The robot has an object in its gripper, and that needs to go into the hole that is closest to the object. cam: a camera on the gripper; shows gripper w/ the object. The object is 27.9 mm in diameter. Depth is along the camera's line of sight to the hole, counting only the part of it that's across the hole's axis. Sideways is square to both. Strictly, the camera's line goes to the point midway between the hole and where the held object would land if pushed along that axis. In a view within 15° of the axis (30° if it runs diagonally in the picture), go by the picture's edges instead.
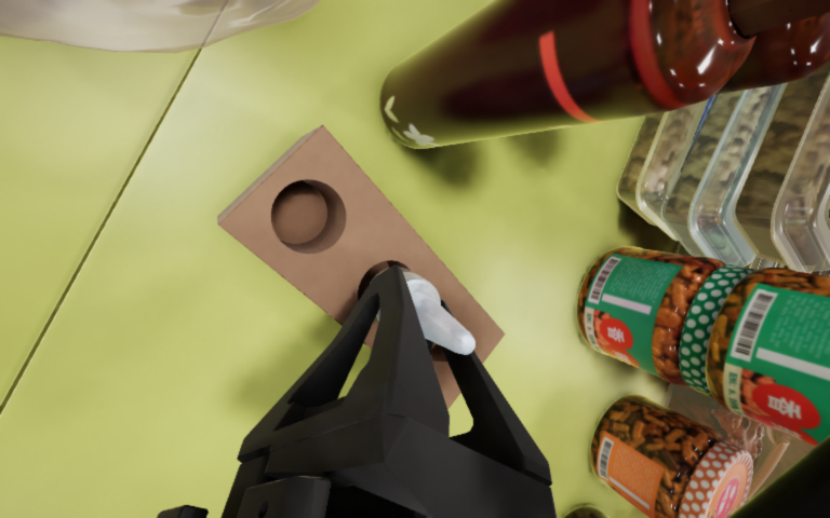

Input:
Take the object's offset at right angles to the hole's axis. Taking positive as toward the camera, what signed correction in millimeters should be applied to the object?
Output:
-3.2 mm
